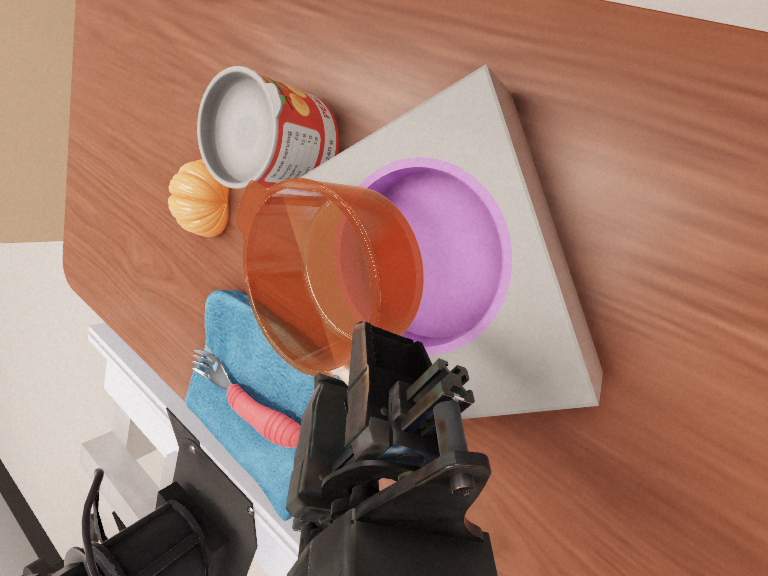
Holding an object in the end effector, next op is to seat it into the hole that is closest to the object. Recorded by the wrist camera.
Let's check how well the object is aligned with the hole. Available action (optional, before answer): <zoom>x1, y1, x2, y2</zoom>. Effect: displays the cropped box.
<zoom>170, 0, 610, 440</zoom>
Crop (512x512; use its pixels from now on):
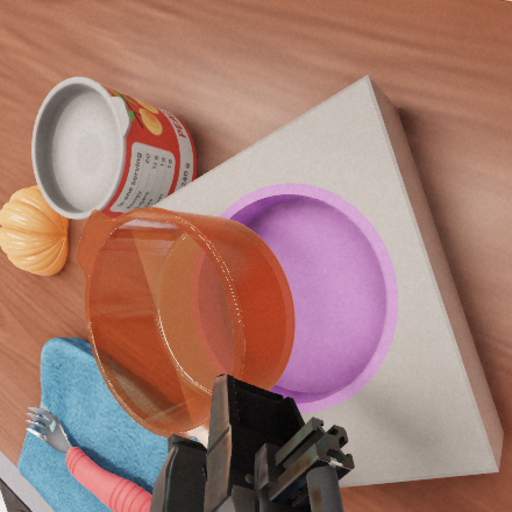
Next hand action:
Swing the object's tail end 8 deg towards the camera, pivoting on its leading end. Move the object 28.1 mm towards the camera. Then slide it straight in.
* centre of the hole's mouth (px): (281, 302)
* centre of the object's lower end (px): (218, 313)
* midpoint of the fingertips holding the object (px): (226, 418)
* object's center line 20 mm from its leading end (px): (185, 320)
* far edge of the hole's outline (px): (200, 317)
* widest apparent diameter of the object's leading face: 185 px
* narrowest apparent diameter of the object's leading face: 137 px
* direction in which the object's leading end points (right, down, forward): [0.62, -0.18, 0.77]
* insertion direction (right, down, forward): [0.51, -0.15, 0.85]
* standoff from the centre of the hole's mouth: 5.8 mm
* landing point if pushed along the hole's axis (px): (226, 312)
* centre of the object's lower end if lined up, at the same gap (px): (274, 303)
